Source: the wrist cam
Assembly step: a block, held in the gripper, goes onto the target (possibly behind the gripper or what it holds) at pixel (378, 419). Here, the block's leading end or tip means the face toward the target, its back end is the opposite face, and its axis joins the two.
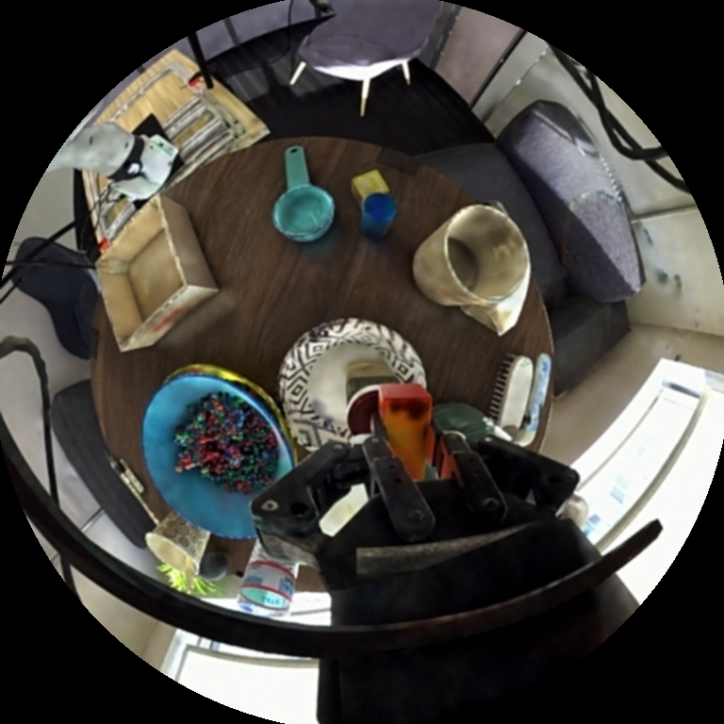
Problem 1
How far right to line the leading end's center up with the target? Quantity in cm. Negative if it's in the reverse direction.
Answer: -1.22
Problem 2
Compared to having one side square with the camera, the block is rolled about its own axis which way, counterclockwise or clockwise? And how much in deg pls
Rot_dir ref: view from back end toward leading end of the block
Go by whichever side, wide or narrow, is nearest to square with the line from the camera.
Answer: Clockwise, 20.5°
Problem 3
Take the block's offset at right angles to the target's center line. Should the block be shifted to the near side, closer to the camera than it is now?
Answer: Yes
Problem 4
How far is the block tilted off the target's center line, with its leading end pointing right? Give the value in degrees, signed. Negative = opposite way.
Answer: 1.3
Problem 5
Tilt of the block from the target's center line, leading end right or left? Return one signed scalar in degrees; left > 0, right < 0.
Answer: -1.3
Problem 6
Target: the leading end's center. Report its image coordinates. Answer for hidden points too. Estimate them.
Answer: [398, 423]
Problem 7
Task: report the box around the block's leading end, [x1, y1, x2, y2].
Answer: [377, 383, 420, 459]
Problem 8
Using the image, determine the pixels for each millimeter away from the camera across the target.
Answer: 1.3
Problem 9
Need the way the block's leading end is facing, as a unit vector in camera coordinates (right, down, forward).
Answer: [-0.02, -0.20, 0.98]
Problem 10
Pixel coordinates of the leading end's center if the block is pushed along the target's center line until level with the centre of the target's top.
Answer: [398, 422]
